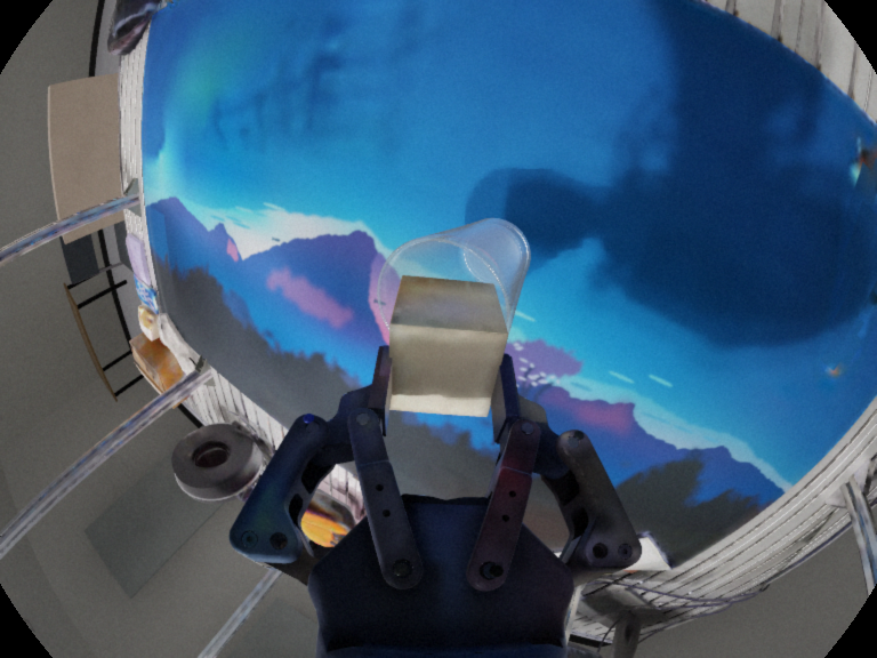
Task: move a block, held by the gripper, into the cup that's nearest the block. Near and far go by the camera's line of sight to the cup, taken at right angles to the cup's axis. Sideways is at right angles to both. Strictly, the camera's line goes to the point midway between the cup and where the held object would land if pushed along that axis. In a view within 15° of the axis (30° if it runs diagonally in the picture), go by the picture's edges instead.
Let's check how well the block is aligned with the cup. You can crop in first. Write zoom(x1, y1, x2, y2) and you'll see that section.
zoom(350, 160, 630, 440)
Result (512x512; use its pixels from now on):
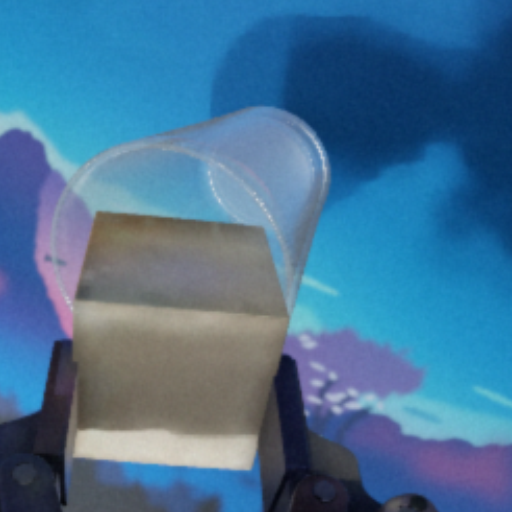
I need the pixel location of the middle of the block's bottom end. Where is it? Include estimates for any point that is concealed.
[172, 291]
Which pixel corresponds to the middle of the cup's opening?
[162, 273]
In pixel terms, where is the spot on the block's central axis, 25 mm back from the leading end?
[171, 336]
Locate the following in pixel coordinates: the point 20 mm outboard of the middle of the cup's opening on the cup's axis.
[136, 299]
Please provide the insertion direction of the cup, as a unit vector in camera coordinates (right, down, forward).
[0.41, -0.45, 0.79]
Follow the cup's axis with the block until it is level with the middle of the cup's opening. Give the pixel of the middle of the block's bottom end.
[187, 274]
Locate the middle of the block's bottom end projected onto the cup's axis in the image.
[145, 290]
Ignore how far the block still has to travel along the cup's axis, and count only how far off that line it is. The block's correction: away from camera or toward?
Away from the camera.
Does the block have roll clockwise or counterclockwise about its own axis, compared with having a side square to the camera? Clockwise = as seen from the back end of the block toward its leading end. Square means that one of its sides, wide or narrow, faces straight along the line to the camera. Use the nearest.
Clockwise
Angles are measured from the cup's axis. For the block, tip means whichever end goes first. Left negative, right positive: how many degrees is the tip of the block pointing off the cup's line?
-20°
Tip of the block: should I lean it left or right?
Right.
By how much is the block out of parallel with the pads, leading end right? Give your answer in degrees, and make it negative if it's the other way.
1
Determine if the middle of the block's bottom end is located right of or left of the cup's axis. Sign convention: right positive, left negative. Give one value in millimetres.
6.2
